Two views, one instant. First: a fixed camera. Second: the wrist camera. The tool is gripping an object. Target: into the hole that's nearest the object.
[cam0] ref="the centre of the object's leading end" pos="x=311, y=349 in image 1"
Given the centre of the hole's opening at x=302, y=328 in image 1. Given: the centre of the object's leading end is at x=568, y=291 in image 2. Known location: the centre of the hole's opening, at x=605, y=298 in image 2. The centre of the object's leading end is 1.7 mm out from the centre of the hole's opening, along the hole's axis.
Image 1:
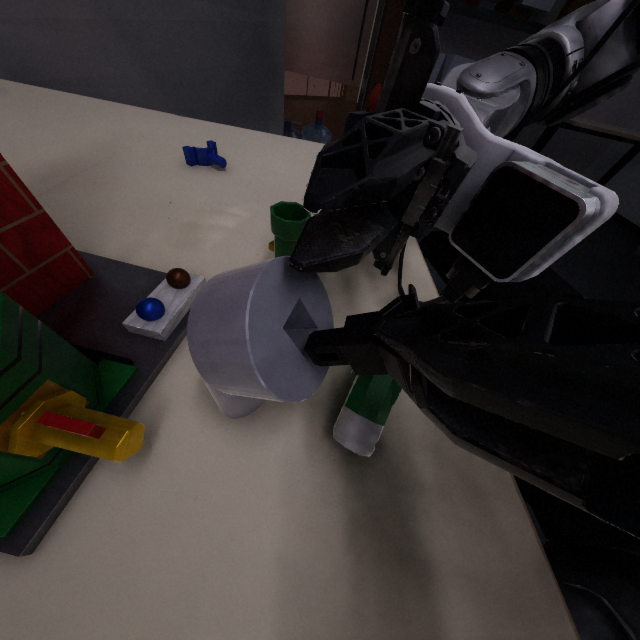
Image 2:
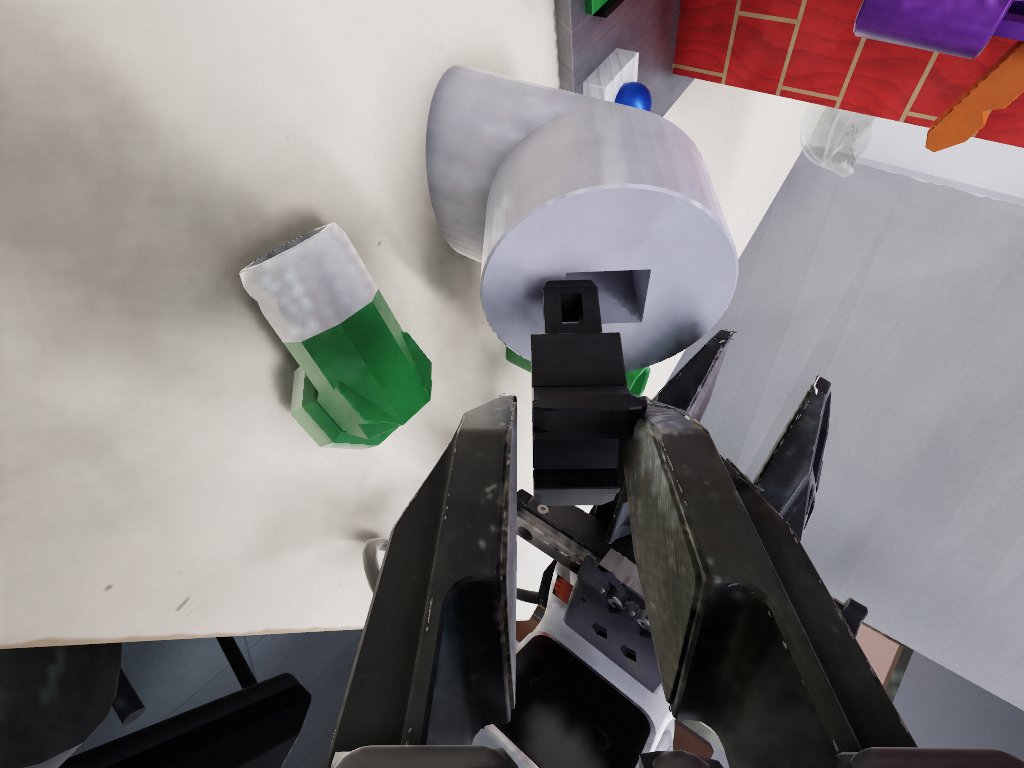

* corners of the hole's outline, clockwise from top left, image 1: x=299, y=297, x=317, y=328, x=305, y=358, x=282, y=327
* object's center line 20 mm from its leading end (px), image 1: x=355, y=345
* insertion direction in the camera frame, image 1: [-0.86, 0.07, 0.50]
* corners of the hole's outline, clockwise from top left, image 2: x=565, y=272, x=651, y=269, x=641, y=322, x=565, y=324
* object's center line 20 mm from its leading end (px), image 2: x=573, y=362
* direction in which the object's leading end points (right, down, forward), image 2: [0.00, -0.85, 0.53]
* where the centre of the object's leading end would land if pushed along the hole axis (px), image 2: x=568, y=286
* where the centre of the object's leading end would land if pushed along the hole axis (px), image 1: x=307, y=349
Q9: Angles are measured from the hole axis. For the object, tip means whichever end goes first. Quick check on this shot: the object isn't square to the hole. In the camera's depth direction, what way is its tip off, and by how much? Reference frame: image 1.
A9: Toward the camera, 2.7°
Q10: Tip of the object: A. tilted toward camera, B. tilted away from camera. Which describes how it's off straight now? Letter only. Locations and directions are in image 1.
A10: A
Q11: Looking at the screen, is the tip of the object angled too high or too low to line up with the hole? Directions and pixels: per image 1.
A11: Too low
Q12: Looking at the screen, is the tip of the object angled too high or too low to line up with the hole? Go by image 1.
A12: Too low
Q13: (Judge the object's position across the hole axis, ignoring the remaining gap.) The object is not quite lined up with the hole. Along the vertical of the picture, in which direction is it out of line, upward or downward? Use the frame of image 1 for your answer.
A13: Downward
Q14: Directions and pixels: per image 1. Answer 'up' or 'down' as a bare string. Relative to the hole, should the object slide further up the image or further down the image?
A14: up
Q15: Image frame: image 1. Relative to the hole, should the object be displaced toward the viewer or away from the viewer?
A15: Toward the viewer
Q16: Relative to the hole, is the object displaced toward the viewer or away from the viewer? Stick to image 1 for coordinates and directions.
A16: Away from the viewer
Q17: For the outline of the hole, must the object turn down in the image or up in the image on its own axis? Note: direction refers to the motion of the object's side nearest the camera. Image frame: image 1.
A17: down
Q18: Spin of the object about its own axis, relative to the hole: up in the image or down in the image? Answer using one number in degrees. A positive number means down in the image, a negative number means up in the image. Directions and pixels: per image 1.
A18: -2.2
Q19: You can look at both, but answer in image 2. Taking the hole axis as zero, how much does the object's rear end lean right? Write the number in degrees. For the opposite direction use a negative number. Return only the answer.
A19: 0.3
